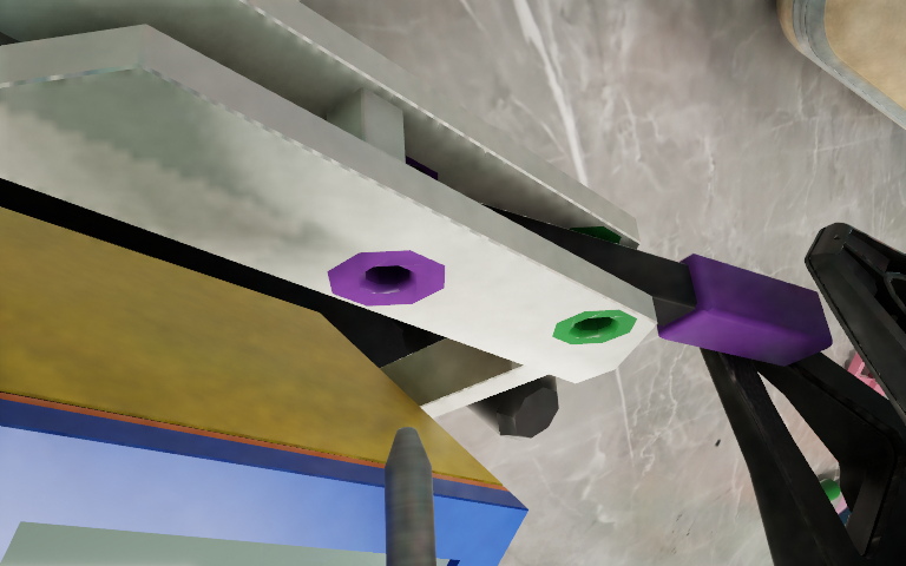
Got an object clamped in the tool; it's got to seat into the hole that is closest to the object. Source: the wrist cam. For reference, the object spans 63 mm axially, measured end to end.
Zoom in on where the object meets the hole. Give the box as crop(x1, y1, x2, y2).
crop(150, 36, 680, 566)
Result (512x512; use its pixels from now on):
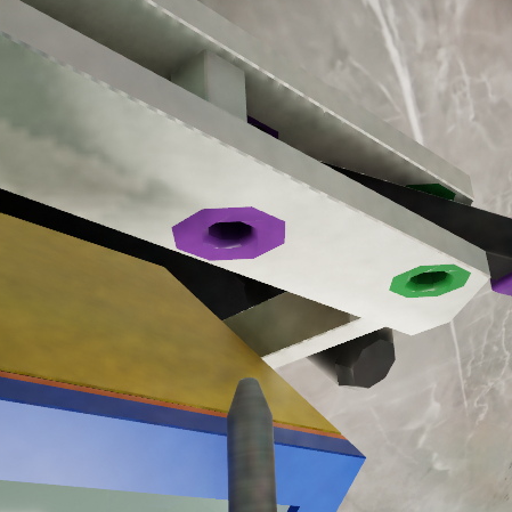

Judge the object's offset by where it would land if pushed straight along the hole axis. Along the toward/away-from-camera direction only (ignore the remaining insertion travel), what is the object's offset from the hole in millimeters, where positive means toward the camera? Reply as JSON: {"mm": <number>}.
{"mm": 5.9}

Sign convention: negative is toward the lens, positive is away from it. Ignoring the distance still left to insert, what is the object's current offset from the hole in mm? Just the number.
-5.9

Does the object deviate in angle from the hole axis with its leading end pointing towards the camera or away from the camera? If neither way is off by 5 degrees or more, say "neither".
neither

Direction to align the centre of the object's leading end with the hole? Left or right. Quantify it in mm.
left, 1.7 mm

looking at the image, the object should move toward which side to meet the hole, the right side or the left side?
the left side
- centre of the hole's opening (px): [229, 235]
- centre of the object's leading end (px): [248, 379]
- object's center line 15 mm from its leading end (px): [252, 498]
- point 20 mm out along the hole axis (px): [234, 360]
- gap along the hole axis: 24.7 mm
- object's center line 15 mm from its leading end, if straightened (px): [253, 497]
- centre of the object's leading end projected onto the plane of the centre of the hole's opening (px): [240, 215]
